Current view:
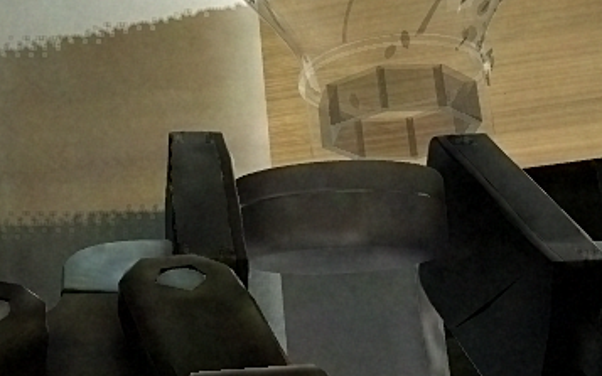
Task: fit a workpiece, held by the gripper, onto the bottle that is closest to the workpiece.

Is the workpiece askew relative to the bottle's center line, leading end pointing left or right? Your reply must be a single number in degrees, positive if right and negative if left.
1
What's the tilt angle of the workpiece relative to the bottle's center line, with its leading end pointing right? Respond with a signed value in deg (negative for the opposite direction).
1
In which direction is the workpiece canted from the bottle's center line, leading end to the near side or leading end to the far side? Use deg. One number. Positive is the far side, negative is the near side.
-7
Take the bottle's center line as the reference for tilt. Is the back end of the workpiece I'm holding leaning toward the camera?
No.
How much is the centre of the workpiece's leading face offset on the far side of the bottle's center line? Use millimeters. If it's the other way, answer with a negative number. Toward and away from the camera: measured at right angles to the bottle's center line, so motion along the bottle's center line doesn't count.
-12.8
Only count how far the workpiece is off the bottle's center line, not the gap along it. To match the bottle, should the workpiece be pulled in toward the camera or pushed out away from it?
Pushed out
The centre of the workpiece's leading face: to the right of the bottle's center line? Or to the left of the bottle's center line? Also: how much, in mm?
left, 9.2 mm
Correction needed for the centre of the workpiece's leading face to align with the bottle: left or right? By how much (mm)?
right, 9.2 mm
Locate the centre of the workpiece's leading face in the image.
(332, 183)
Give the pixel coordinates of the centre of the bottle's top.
(400, 135)
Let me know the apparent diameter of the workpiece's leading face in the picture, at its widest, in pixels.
218 px
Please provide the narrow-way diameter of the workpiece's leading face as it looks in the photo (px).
43 px
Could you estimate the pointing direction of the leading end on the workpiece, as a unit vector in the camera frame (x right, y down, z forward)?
[-0.02, -0.95, 0.31]
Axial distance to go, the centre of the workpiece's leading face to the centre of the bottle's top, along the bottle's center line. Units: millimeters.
10.1 mm
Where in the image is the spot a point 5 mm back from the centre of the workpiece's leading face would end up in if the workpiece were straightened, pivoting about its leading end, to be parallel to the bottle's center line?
(336, 221)
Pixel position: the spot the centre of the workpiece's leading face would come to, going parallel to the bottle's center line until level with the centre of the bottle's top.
(324, 107)
